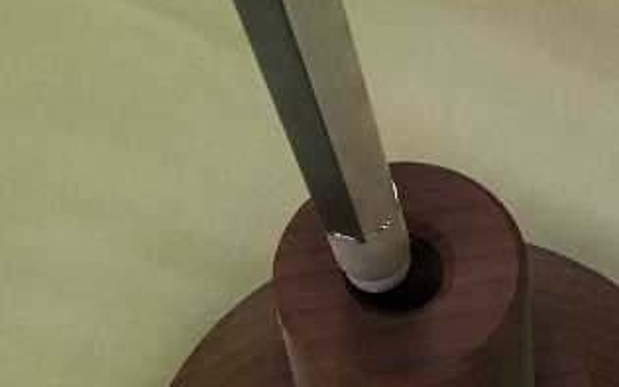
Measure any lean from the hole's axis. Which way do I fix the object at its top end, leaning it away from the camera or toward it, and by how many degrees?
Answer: Away from the camera, 13°
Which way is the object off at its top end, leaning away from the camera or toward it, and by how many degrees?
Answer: Toward the camera, 13°
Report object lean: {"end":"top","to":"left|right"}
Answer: {"end":"top","to":"left"}
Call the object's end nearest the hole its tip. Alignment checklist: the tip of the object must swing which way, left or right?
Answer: left
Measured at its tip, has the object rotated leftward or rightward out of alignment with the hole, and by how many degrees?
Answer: Rightward, 2°
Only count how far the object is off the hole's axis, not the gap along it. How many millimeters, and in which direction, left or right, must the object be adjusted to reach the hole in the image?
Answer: 2.0 mm, right
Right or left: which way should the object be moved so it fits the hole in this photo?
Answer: right
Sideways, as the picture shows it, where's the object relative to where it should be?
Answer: Too far left
